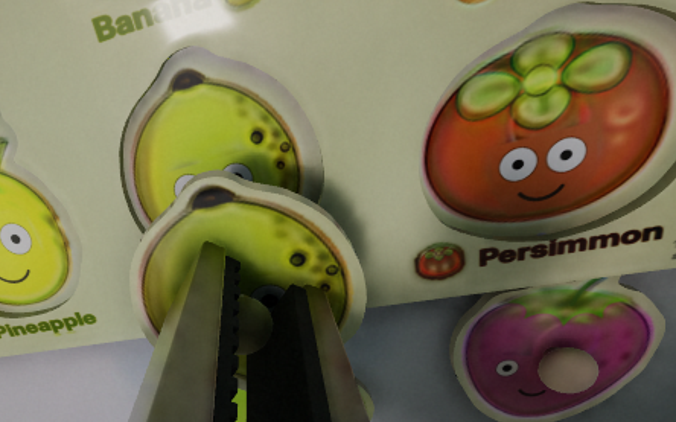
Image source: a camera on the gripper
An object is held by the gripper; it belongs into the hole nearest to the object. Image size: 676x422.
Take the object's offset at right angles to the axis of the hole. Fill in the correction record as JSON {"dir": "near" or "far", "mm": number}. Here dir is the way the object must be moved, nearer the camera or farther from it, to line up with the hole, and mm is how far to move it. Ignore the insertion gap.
{"dir": "near", "mm": 16.6}

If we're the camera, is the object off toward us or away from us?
away from us

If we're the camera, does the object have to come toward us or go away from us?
toward us

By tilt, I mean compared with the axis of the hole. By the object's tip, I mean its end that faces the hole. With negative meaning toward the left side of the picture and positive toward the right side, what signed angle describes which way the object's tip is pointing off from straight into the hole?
-5°

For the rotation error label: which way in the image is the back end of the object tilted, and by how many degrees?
Right, 5°

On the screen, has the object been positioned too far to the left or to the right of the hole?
It has been positioned too far to the right.

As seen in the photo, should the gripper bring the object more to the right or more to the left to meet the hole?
It should bring it more to the left.

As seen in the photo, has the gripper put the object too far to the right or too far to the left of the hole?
It has put it too far to the right.

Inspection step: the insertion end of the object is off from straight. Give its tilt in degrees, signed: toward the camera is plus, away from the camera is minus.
6°
